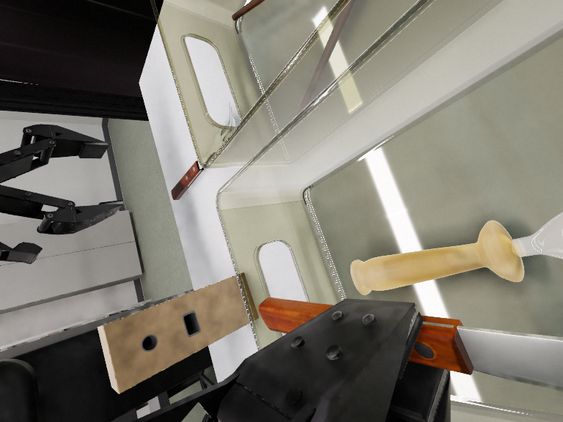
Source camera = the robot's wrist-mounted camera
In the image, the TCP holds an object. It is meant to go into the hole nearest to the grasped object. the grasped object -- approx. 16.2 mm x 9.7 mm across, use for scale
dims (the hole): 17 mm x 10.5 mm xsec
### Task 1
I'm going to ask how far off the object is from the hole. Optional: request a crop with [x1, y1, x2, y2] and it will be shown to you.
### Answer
[120, 180, 310, 370]
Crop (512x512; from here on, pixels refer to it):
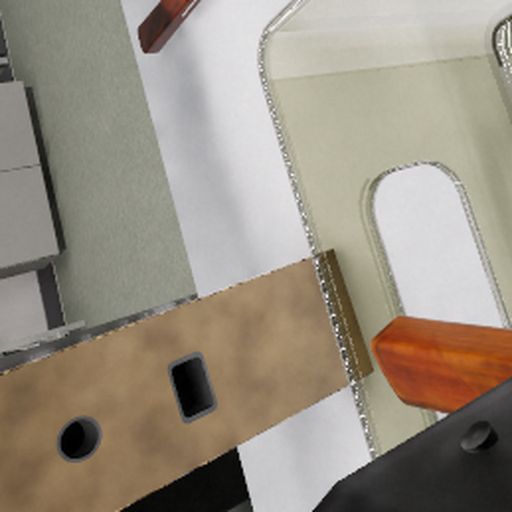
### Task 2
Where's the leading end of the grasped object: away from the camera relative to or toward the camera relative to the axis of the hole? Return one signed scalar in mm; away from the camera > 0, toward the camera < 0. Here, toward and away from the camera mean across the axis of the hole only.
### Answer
-2.0
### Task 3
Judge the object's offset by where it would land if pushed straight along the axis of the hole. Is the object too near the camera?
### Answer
Yes
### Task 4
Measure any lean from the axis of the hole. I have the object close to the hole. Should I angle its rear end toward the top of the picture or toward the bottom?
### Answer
Top
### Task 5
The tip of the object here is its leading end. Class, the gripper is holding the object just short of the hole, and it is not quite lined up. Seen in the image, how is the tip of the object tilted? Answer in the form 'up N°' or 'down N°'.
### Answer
up 9°
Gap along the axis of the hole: 124.7 mm
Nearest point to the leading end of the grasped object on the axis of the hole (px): (407, 361)
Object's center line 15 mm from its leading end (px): (442, 366)
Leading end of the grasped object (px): (399, 358)
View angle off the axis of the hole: 20 deg
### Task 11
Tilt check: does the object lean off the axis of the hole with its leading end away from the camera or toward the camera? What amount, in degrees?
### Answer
2 deg away
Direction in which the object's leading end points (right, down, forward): [-0.59, 0.21, 0.78]
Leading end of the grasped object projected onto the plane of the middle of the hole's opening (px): (186, 385)
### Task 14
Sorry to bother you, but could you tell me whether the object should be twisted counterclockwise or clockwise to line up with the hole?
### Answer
Clockwise
